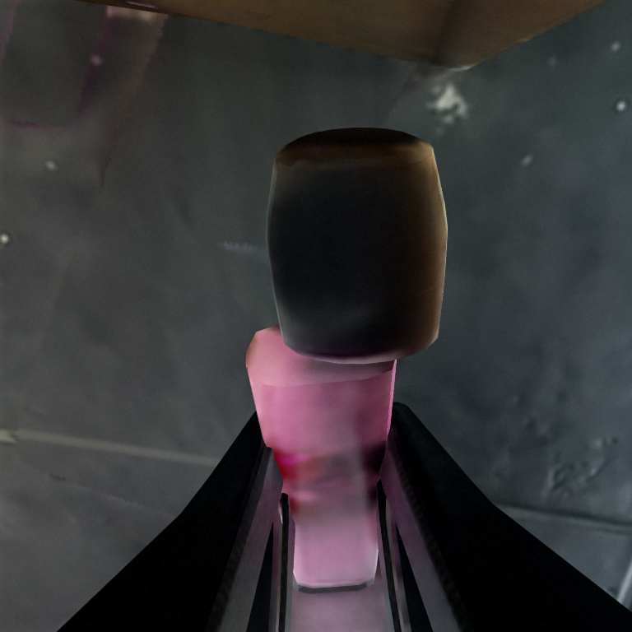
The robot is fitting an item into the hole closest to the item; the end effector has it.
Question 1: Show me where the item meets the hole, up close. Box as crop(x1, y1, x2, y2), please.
crop(200, 332, 500, 632)
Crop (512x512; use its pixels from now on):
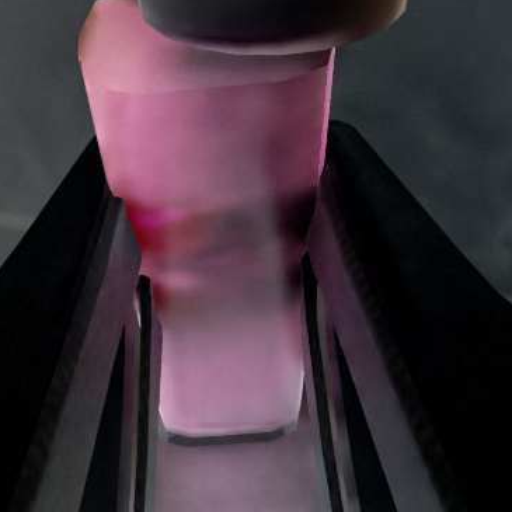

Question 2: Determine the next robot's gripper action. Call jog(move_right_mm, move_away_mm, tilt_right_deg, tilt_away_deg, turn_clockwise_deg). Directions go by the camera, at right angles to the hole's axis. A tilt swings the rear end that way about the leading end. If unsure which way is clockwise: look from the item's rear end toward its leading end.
jog(-0.6, 0.0, 1, 4, 0)
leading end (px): x=229, y=395
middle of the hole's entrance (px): x=225, y=398
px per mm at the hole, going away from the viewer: 7.0
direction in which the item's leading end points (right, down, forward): [0.05, 0.67, 0.74]
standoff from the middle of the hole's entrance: 1.1 mm
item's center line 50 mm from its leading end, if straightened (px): x=223, y=206
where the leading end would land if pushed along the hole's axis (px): x=229, y=398
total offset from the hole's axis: 0.6 mm
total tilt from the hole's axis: 3.9 deg
